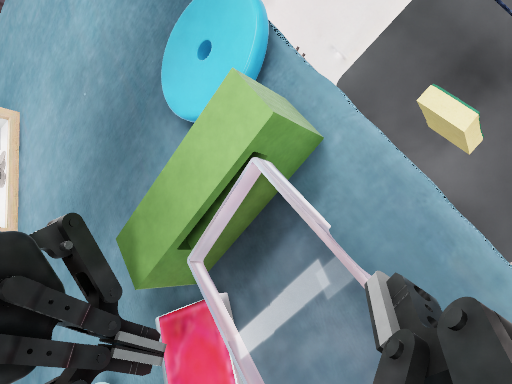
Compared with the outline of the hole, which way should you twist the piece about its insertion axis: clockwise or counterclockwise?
Twist it clockwise.
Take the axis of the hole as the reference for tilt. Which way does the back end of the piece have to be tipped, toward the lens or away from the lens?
Away from the lens
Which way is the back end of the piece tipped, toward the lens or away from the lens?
Toward the lens
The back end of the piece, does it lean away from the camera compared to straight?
No
